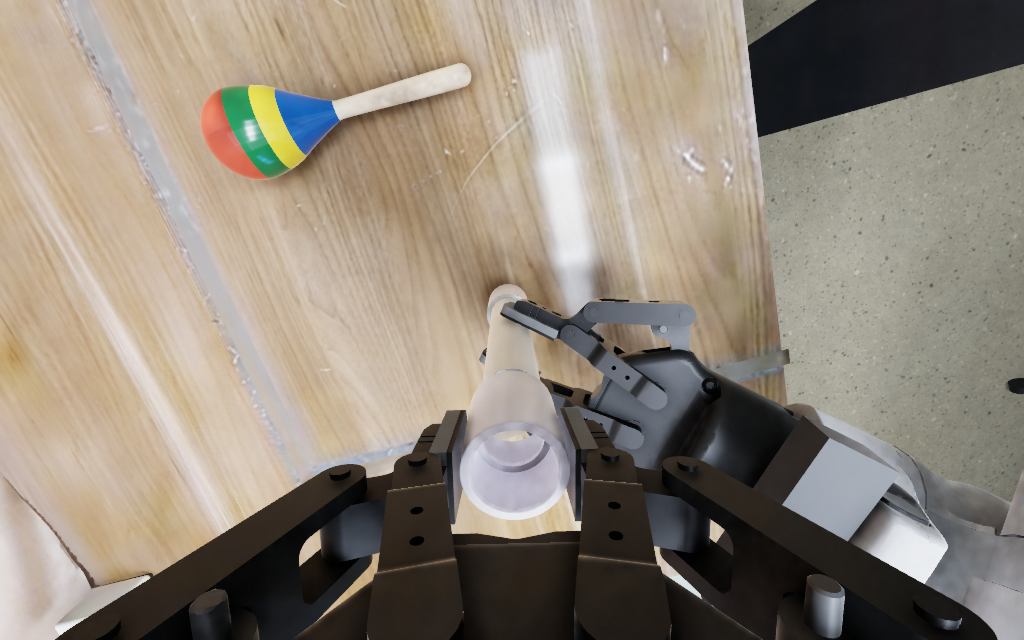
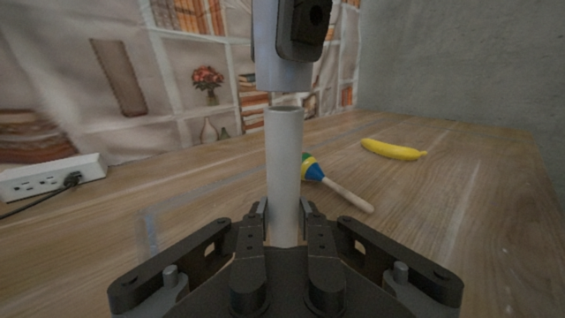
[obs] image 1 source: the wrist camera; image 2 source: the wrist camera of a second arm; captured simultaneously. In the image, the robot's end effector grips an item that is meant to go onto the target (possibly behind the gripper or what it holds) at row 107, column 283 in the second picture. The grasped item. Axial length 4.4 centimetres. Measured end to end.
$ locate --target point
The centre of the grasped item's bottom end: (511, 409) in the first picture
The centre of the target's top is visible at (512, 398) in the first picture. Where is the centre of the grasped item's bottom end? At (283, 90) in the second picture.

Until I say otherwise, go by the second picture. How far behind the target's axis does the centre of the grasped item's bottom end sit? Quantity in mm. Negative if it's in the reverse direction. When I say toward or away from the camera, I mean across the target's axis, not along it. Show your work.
The second picture: leading end at (283, 90), target at (283, 107)
The first picture: leading end at (511, 409), target at (512, 398)
Let g be the gap along the axis, d the offset away from the second picture's camera, and s the offset to the right in the second picture
s ≈ -0.2 mm
In the second picture it looks 10.4 mm out along the axis: 0.99 g + 0.16 d = 10.4
In the first picture it looks -0.2 mm across the axis (right is positive): -0.89 d + 0.45 s = -0.2
Solving: g = 10.5 mm, d = 0.1 mm
Final answer: 0.1
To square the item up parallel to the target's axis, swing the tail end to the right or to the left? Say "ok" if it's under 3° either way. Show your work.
Leading end at (283, 90)
10 mm back along its center line: (283, 72)
If it were straight, that would be at (283, 72)
The difference has a component of 0.5 px to the right
At about 1.67 px/mm, that's 0.5 / 1.67 = 0.3 mm
Its tail end leans asin(0.3 / 10) = 2° that way, so its leading end points to the left
Final answer: ok
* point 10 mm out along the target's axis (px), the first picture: (512, 408)
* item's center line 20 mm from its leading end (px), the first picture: (513, 434)
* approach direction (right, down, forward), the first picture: [-0.02, -0.26, 0.97]
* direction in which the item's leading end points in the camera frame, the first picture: [-0.02, -0.23, 0.97]
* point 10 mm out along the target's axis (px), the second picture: (283, 91)
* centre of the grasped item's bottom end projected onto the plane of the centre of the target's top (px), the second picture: (283, 107)
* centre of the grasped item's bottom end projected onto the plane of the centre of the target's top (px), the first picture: (511, 398)
